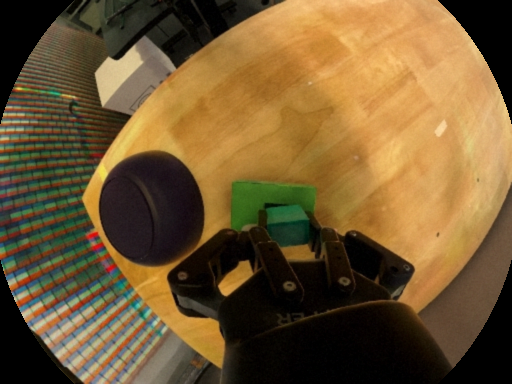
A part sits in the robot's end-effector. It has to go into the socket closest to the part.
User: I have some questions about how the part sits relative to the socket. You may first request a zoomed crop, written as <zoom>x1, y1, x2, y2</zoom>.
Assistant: <zoom>240, 190, 340, 290</zoom>
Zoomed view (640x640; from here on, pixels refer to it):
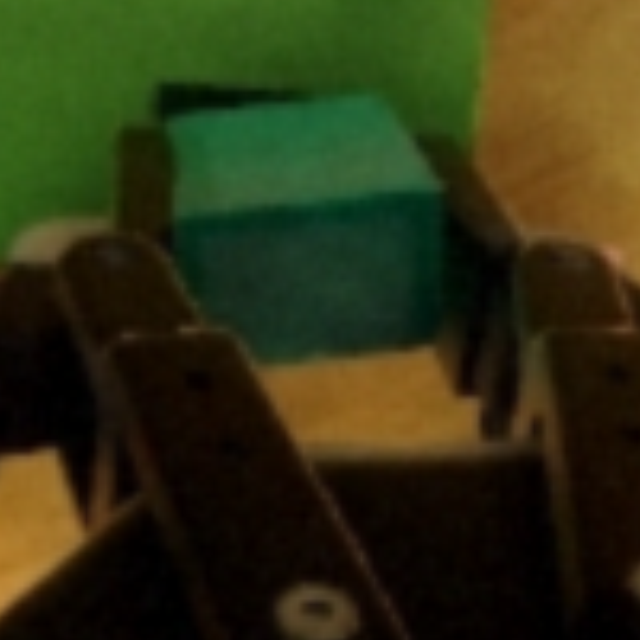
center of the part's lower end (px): (278, 178)
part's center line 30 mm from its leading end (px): (305, 277)
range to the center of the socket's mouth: 18.2 cm
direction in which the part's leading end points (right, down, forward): [0.02, -0.28, 0.96]
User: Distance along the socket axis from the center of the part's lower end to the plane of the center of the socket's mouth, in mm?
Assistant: Can't tell exactly from this far: about 0 to 13 mm. A closer look would help.
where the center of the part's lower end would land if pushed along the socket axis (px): (277, 167)
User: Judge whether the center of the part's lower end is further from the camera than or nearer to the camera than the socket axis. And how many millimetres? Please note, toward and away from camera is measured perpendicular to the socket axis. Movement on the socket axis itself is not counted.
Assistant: nearer, 1 mm
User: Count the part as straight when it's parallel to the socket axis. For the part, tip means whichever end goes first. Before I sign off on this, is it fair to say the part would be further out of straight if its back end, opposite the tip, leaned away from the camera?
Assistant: Yes
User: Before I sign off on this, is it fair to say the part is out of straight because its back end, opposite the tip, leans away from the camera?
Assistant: Yes
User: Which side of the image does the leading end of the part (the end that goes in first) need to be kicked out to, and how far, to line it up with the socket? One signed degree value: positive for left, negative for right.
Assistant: -6°
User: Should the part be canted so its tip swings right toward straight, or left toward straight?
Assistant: Right
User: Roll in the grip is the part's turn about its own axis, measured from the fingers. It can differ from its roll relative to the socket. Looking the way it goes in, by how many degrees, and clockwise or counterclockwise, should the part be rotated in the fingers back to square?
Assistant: It should be rotated 9° clockwise back to square.
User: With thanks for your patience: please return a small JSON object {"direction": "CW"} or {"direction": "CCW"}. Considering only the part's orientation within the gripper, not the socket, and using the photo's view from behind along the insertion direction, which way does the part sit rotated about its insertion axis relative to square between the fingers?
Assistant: {"direction": "CCW"}
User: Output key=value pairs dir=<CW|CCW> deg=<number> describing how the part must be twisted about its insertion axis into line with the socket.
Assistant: dir=CW deg=9
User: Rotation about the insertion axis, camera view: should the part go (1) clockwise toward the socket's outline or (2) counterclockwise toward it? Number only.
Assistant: 1
